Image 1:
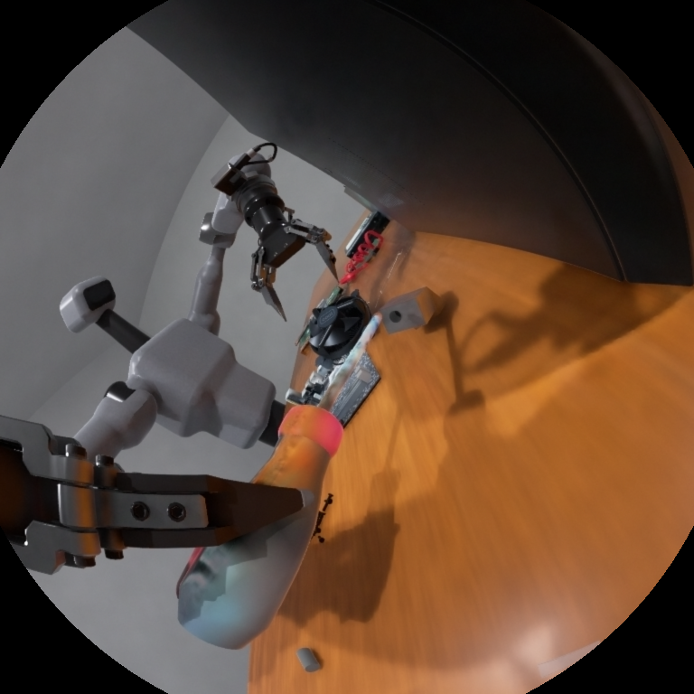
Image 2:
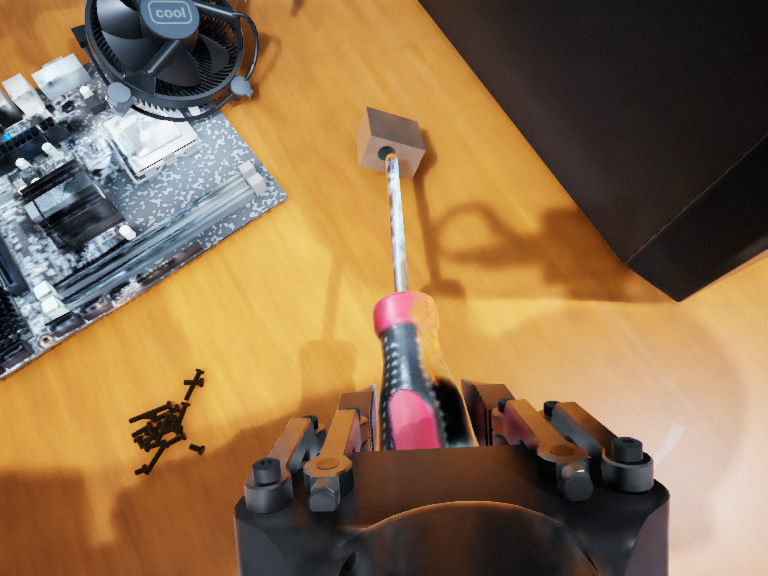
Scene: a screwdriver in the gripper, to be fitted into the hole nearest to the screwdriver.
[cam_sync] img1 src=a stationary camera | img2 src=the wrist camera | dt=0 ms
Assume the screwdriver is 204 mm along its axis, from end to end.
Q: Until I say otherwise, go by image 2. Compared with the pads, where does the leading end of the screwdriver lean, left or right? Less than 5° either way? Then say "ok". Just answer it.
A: ok
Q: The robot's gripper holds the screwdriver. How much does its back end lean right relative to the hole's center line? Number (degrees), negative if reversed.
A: -3
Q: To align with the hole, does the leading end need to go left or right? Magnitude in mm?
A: left, 2.3 mm
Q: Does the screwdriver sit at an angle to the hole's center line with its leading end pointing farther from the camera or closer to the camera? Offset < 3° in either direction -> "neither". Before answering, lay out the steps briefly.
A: Leading end at (391, 156)
50 mm back along its center line: (401, 228)
If it were straight, that would be at (402, 212)
The difference has a component of 17.0 px farther from the camera
At about 1.56 px/mm, that's 17.0 / 1.56 = 10.9 mm
Its back end leans asin(10.9 / 50) = 13° that way, so its leading end points closer to the camera
Answer: closer
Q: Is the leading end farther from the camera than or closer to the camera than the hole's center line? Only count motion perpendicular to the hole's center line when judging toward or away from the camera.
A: closer
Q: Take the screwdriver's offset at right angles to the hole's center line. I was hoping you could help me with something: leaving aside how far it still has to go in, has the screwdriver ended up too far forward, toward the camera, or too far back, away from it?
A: forward
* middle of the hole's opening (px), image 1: (395, 316)
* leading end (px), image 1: (378, 315)
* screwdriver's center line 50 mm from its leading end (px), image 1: (357, 360)
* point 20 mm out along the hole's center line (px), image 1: (386, 326)
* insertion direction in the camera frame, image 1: [0.48, -0.45, 0.75]
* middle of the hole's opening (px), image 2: (386, 153)
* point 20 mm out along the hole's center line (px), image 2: (390, 172)
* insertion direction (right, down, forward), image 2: [-0.10, -0.71, 0.69]
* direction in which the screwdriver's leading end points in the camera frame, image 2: [-0.10, -0.85, 0.52]
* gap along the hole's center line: 18.6 mm
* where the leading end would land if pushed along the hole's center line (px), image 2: (387, 138)
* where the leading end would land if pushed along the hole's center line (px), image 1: (387, 307)
